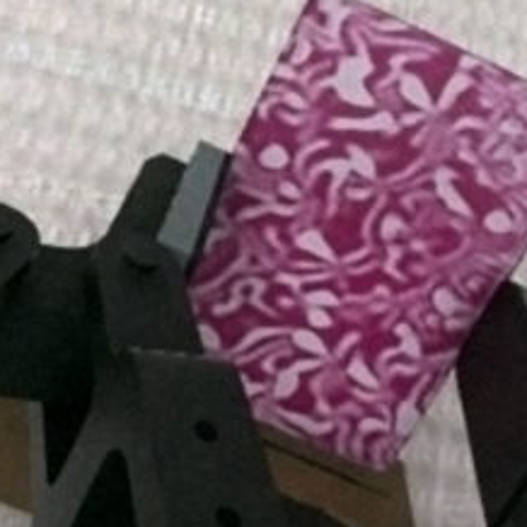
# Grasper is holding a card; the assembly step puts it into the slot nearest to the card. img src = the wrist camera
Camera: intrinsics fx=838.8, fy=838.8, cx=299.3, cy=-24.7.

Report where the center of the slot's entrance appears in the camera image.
(228, 426)
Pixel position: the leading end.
(256, 421)
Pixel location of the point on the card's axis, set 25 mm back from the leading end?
(310, 324)
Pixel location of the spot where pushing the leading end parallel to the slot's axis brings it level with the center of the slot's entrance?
(251, 431)
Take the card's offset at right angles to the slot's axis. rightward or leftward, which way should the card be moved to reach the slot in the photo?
leftward
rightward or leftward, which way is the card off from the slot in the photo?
rightward
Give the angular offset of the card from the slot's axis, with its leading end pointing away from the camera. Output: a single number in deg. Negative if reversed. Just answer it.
5
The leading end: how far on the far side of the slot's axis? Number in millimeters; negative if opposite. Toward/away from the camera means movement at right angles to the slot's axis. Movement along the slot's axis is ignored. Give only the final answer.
2.5
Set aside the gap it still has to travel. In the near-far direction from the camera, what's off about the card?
It's too far from the camera.
